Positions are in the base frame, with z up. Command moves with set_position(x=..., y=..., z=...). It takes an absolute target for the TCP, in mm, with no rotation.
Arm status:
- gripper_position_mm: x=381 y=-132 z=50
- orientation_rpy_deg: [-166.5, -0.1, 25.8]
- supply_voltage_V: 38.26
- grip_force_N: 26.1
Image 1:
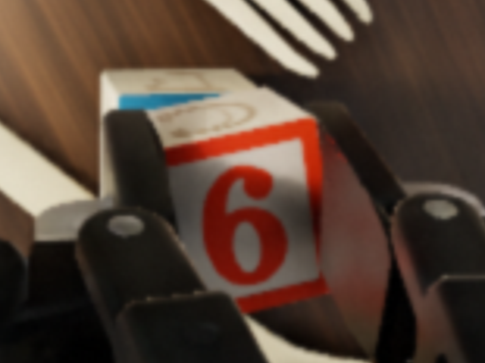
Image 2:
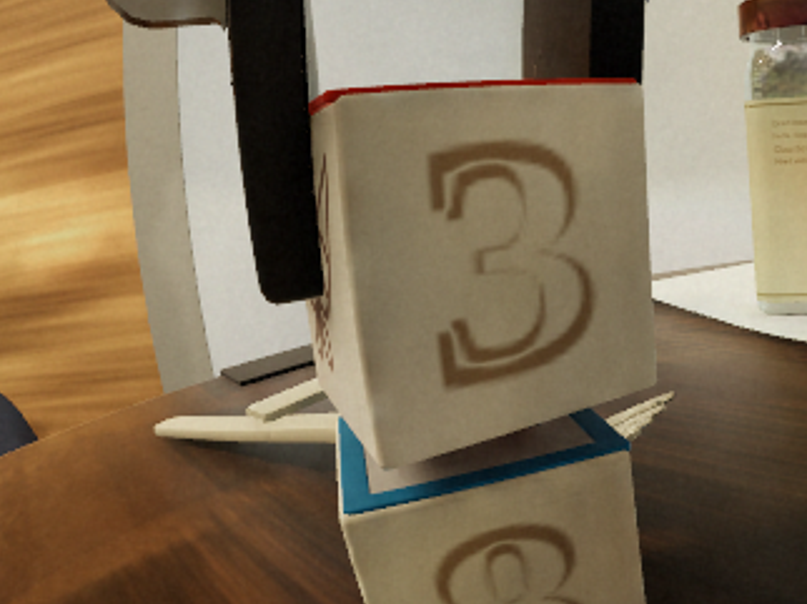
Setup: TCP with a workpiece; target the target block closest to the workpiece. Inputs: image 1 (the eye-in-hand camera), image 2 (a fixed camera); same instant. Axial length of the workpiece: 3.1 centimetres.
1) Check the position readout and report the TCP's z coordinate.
50 mm
